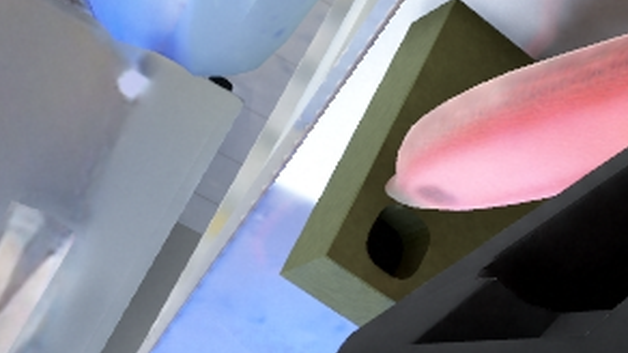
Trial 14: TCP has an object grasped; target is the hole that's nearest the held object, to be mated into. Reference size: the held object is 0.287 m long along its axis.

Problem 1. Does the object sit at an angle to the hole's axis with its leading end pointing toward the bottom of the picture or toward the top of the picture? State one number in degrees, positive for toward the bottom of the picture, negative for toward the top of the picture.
-2

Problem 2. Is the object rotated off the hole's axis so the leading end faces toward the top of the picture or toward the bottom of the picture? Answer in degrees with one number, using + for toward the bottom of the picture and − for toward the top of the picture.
-2

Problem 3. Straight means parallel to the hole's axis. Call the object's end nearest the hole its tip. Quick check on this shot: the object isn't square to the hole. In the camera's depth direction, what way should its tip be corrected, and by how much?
Toward the camera, 7°
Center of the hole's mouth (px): (398,241)
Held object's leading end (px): (395,188)
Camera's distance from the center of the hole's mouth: 28.9 cm
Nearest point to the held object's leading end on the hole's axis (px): (406,238)
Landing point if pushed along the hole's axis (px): (387,191)
